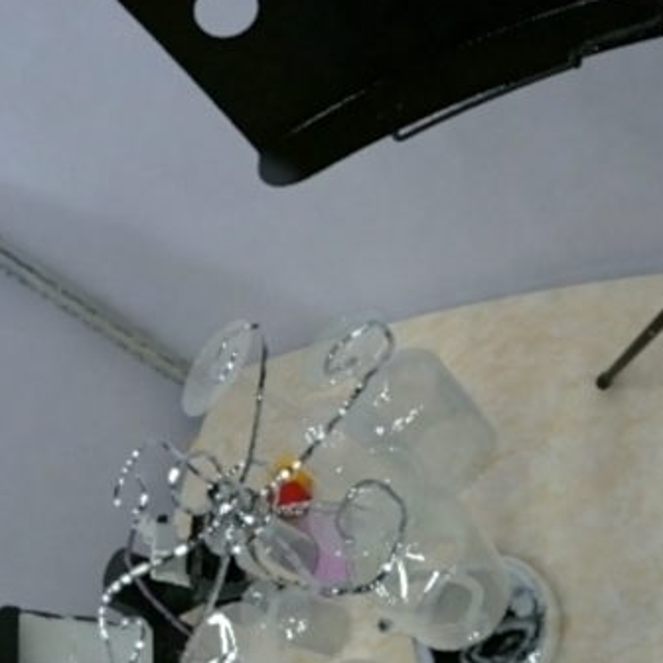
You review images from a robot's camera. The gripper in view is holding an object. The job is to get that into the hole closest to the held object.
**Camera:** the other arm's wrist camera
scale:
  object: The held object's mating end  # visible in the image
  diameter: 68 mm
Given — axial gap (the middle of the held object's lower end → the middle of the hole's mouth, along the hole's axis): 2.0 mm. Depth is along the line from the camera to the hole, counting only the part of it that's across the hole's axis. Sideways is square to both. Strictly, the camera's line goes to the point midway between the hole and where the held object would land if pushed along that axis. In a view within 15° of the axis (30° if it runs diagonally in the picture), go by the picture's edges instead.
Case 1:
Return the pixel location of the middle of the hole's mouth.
[297, 562]
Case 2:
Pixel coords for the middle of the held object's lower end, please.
[296, 562]
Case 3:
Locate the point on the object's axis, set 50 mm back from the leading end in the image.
[266, 546]
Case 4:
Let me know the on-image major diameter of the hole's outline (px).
58 px
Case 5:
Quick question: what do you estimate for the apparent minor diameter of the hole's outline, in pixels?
39 px
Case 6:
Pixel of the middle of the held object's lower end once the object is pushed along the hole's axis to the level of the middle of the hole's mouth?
[297, 562]
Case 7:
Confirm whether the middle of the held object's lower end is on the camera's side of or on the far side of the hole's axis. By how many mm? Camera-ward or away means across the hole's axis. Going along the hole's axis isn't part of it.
Hard to tell from this view: somewhere between 3.0 mm to the camera's side and 12.0 mm to the far side. A closer look or another angle would help.
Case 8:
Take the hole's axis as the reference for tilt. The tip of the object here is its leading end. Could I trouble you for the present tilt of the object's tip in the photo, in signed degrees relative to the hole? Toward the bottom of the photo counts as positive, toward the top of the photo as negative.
+2°
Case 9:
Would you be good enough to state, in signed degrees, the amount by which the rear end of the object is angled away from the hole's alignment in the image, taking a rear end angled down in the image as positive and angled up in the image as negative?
-2°
